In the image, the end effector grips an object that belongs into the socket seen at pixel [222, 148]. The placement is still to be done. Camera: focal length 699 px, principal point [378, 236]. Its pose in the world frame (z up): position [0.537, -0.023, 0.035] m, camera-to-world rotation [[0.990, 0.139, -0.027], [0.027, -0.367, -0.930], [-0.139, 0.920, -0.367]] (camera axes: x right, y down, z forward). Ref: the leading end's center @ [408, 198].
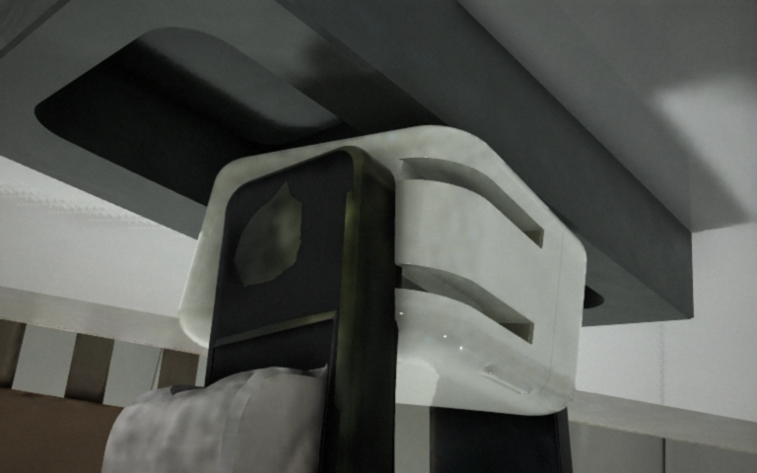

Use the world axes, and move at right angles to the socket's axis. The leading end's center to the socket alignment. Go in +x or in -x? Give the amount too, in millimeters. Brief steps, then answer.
Move right ≈ -29.6 mm, along [0.99, -0.14, 0.00]
Move away from the camera ≈ 4.5 mm, along [-0.14, -0.99, 0.00]
x: -29.6 × 0.99 + 4.5 × -0.14 = -29.9 mm
Answer: -x, 29.9 mm
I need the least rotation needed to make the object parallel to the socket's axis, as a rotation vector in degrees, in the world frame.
[-2, 2, 0]
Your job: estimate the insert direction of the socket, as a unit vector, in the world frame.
[0.00, 0.00, -1.00]
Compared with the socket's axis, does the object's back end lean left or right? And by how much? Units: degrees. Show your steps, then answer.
Leading end at [408, 198]
10 mm back along its center line: [397, 260]
If it were straight, that would be at [400, 259]
The difference has a component of 2.1 px left
At about 6.69 px/mm, that's 2.1 / 6.69 = 0.3 mm
Its back end leans asin(0.3 / 10) = 2° that way, so its leading end points right
Answer: Left, 2 degrees
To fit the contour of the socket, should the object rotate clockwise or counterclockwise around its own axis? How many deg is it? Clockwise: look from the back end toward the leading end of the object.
Counterclockwise, 7 degrees
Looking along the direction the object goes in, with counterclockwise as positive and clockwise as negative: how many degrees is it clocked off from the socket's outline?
-7°
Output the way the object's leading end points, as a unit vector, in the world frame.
[0.04, 0.04, -1.00]
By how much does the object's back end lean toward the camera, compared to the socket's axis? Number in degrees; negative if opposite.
-2
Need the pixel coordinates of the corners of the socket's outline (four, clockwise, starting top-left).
[17, 117], [179, 9], [428, 178], [247, 226]
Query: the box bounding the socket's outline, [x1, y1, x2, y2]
[17, 9, 428, 226]
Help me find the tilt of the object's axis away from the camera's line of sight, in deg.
67 degrees
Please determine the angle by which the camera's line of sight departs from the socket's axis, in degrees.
64 degrees
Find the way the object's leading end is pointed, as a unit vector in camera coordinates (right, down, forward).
[0.18, -0.93, 0.33]
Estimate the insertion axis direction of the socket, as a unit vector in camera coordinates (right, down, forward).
[0.14, -0.92, 0.37]
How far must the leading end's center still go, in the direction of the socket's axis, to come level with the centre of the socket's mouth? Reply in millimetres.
4.4 mm
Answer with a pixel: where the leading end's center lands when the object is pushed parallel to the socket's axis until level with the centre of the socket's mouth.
[411, 173]
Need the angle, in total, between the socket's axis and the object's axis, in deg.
3 degrees
